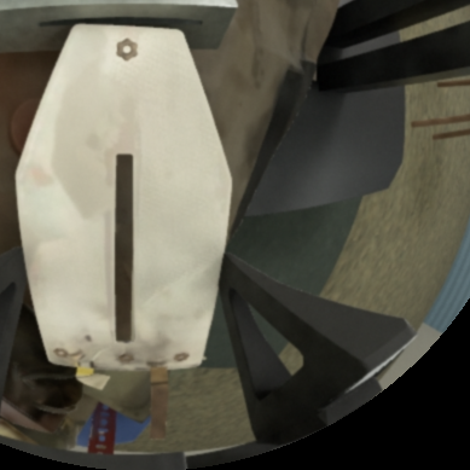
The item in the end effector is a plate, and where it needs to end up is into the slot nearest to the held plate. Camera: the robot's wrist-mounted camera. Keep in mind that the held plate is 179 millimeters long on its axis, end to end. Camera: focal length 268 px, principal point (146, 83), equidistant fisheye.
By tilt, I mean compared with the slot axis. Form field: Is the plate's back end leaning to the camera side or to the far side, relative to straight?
The back end leans 22° to the far side.

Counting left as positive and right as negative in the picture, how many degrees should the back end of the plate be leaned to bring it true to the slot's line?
-2°

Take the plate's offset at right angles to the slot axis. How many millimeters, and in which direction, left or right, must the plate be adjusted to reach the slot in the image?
2.2 mm, left

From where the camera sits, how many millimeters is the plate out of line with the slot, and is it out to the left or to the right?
2.2 mm, to the right
